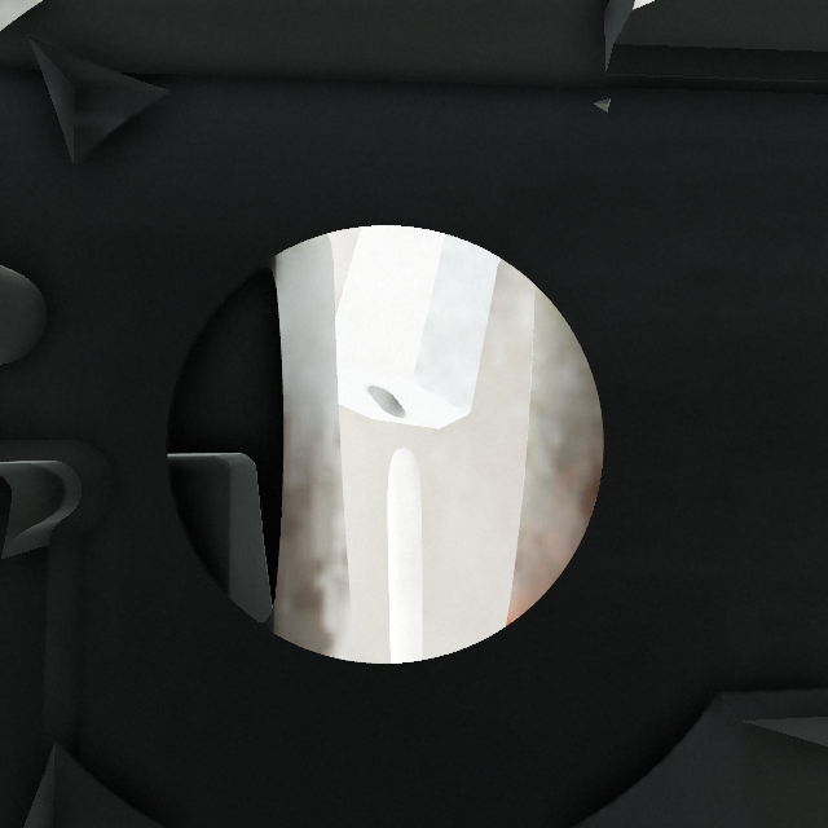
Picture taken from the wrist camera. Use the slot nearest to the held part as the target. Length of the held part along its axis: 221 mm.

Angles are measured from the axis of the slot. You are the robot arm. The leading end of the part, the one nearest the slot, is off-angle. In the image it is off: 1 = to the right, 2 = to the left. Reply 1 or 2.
2
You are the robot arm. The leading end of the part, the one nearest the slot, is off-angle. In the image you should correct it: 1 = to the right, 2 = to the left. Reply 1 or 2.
1
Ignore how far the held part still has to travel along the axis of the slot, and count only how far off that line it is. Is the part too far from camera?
Yes
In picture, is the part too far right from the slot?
Yes
